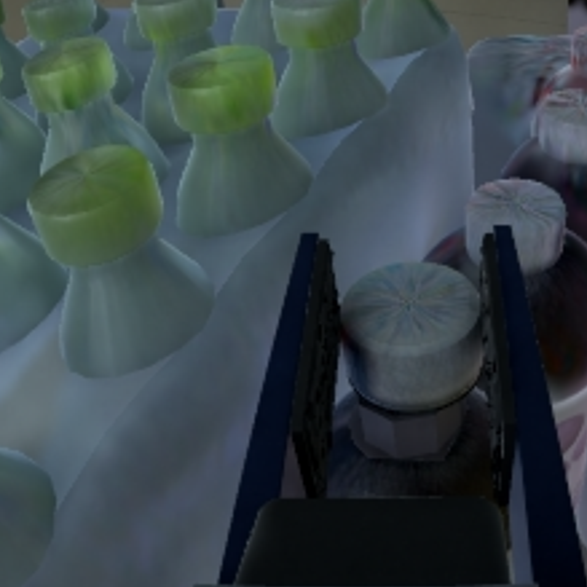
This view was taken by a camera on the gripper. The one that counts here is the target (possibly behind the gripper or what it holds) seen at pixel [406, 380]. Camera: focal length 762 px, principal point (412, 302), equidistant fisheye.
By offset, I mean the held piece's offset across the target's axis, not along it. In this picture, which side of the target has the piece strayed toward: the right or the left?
It has strayed toward the right.
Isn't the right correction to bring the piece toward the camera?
No
